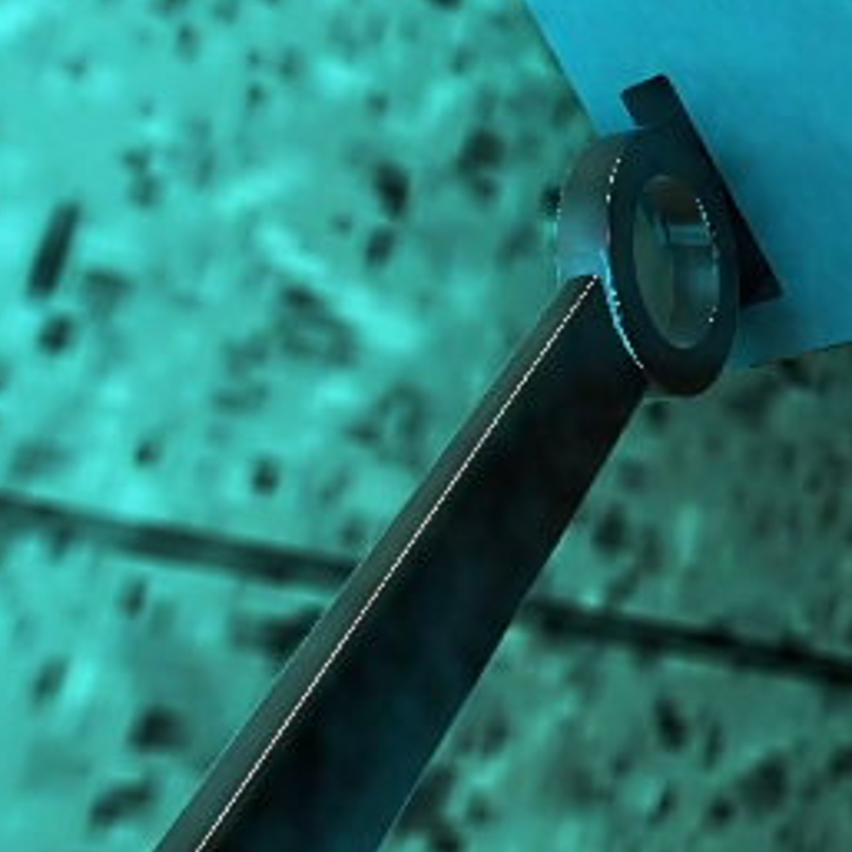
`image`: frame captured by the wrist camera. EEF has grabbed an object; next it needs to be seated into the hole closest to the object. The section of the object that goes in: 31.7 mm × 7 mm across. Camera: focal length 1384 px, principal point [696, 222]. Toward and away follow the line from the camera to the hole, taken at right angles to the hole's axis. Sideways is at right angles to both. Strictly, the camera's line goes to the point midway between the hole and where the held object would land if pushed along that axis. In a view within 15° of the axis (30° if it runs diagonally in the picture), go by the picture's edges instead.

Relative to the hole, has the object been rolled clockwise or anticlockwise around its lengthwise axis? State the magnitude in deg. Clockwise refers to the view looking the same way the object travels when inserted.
clockwise, 11°
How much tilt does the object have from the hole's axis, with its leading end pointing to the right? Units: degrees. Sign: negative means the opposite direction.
-7
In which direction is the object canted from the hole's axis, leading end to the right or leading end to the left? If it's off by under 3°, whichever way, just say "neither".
left
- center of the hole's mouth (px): [702, 194]
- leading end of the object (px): [699, 195]
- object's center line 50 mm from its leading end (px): [529, 454]
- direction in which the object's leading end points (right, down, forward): [0.33, -0.52, 0.79]
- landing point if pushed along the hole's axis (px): [702, 191]
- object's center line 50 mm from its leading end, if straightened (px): [479, 420]
